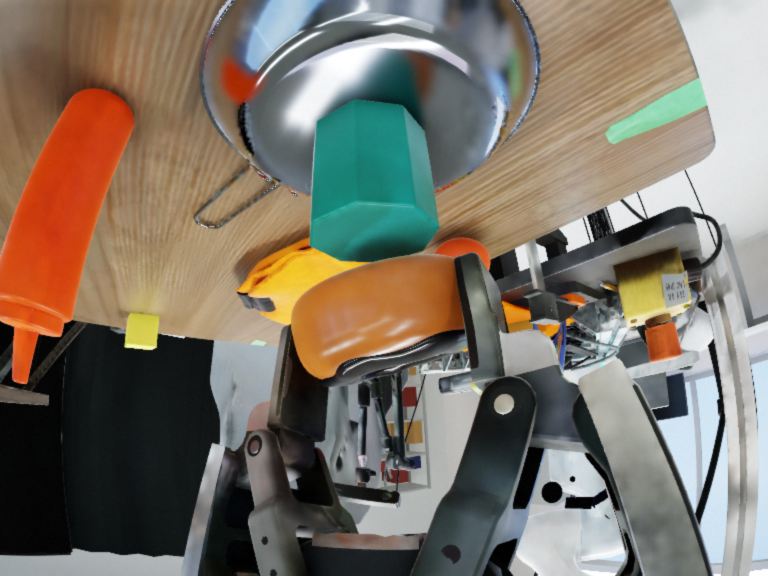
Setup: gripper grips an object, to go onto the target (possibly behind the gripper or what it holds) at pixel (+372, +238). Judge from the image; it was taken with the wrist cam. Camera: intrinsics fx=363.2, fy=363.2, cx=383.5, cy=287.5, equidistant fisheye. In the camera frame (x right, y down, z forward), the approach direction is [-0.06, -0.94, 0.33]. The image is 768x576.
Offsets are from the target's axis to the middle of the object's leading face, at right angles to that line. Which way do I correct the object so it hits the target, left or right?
left

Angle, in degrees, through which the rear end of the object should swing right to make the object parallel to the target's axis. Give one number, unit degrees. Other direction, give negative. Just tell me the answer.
-11

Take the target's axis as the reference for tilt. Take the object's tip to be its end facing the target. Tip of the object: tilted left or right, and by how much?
Left by 11°

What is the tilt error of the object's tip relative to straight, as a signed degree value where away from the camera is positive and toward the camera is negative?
-4°

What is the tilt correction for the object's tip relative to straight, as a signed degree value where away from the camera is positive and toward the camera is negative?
+4°

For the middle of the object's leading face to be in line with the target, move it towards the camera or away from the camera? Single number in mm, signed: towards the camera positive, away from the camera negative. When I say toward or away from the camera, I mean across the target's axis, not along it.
15

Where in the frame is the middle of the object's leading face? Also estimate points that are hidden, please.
(377,285)

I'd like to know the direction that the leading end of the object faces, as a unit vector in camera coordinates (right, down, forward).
[-0.24, -0.94, 0.25]

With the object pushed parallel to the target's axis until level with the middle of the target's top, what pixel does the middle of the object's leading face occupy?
(375,258)

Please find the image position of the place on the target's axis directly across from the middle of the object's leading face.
(374,267)

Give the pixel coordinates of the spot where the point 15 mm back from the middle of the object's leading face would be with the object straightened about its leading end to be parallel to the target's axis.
(379,330)
